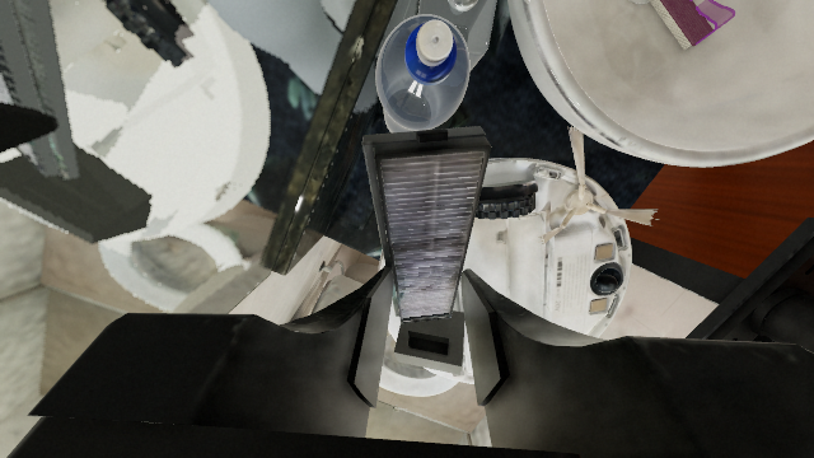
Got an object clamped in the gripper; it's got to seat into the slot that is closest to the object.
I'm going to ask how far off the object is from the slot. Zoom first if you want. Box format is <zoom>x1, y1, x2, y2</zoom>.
<zoom>280, 70, 610, 400</zoom>
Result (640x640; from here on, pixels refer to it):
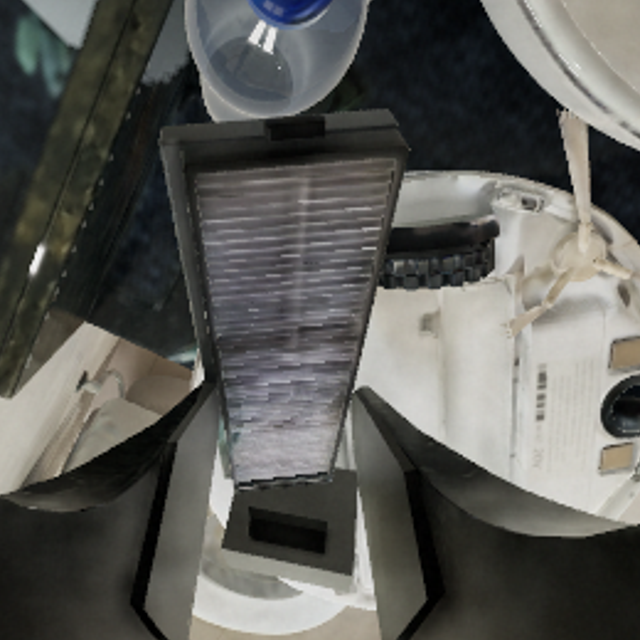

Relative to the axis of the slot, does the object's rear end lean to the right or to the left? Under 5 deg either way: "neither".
neither

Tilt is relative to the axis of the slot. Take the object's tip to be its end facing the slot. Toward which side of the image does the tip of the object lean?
Left

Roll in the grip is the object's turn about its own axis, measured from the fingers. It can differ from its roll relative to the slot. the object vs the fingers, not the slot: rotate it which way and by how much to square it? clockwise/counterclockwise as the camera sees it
clockwise, 9°

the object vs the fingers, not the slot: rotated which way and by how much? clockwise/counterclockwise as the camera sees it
counterclockwise, 9°

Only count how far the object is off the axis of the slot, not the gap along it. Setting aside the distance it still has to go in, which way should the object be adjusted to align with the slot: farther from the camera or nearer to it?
Farther

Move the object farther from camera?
Yes

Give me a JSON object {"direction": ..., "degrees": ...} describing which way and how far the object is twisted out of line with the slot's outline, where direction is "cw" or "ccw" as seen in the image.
{"direction": "ccw", "degrees": 18}

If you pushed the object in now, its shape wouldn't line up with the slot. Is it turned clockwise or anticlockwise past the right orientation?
It's turned anticlockwise past it.

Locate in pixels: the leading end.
(275, 473)

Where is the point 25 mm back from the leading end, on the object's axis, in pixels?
(276, 446)

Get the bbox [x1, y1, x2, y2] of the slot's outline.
[245, 507, 326, 553]

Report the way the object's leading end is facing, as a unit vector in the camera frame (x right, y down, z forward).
[0.04, 0.67, 0.74]

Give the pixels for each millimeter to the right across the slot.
1.7

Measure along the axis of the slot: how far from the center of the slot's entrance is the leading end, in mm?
Can't tell exactly at this size: about 99 to 130 mm. A closer look would settle it.

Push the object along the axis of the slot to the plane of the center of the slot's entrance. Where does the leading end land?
(285, 547)

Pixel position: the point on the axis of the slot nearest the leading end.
(275, 451)
